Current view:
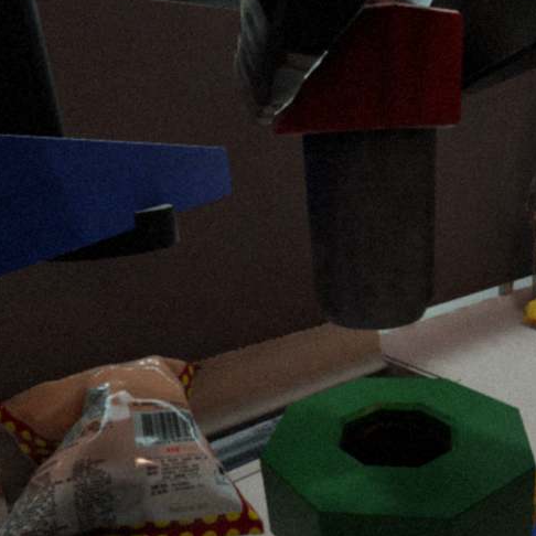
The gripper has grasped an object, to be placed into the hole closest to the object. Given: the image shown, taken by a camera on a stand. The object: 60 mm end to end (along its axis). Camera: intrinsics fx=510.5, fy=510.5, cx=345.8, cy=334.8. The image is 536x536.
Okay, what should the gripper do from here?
Shift the object 3.6 mm right and 7.5 mm away from the camera. Then push it straight in.
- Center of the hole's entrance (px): [394, 432]
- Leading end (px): [374, 314]
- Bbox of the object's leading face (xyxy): [322, 299, 426, 331]
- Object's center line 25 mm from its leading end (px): [370, 192]
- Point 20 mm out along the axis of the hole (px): [392, 356]
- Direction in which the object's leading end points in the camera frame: [0.05, 0.94, 0.35]
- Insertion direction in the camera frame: [0.06, 0.94, 0.33]
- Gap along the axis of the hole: 32.9 mm
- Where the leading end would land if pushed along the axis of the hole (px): [379, 448]
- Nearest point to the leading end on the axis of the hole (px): [390, 303]
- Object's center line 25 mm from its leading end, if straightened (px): [369, 192]
